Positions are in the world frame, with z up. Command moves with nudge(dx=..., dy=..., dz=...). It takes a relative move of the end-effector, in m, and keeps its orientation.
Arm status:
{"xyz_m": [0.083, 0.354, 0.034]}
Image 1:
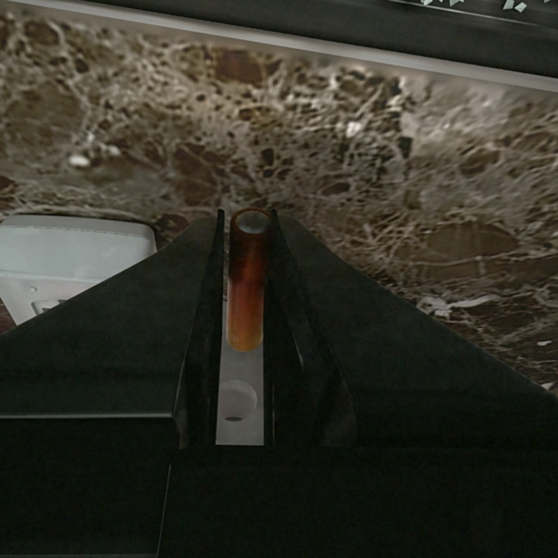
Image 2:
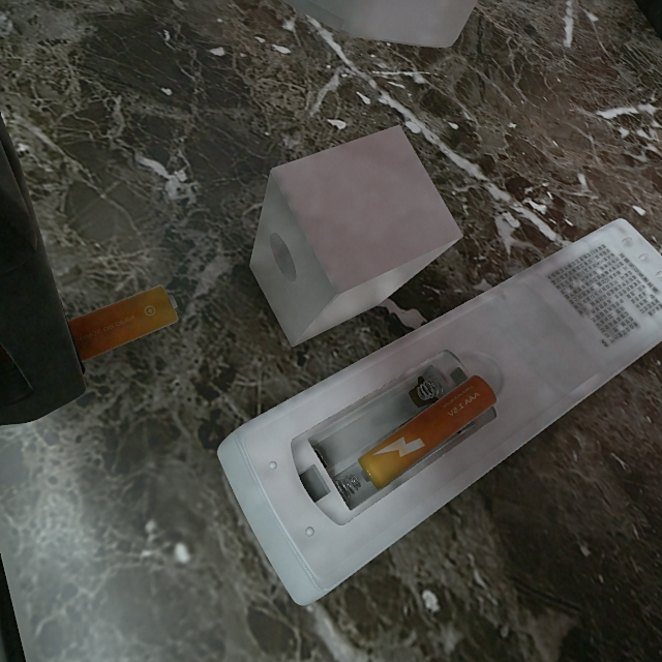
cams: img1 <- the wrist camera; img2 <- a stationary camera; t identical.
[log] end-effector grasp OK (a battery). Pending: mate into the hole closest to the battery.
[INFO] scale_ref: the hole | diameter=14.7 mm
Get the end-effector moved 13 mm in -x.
nudge(dx=-0.013, dy=0.000, dz=0.000)
